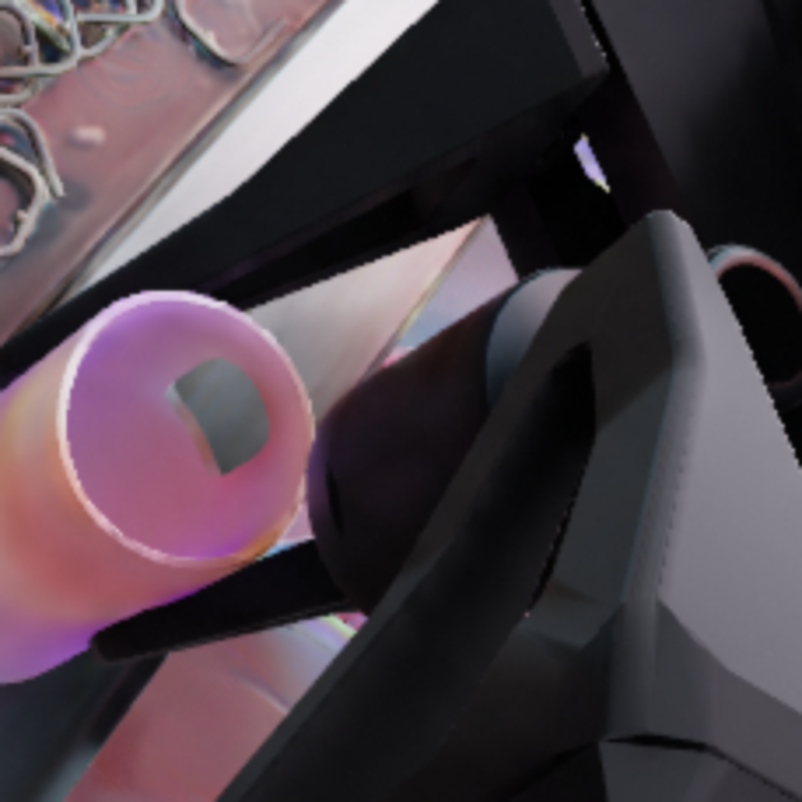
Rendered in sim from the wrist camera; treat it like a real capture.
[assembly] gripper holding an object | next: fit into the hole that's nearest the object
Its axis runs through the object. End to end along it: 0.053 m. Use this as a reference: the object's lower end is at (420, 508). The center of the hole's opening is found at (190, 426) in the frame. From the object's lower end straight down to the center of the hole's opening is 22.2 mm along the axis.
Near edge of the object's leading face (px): (321, 570)
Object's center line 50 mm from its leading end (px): (740, 334)
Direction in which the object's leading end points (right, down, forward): [-0.58, 0.47, 0.67]
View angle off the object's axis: 37°
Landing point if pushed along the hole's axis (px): (313, 561)
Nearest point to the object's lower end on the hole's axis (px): (287, 362)
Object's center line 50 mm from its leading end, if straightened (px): (733, 351)

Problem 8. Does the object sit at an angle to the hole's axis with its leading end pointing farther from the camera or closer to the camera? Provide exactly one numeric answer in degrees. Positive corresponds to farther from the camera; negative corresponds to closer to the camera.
-2

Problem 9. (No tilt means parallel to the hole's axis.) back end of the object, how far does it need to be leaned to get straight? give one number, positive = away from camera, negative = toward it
-2°

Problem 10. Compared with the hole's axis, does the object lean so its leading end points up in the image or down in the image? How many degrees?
Down, 1°

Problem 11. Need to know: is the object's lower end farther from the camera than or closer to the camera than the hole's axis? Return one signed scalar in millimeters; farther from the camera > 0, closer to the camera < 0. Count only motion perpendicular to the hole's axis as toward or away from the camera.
5.7
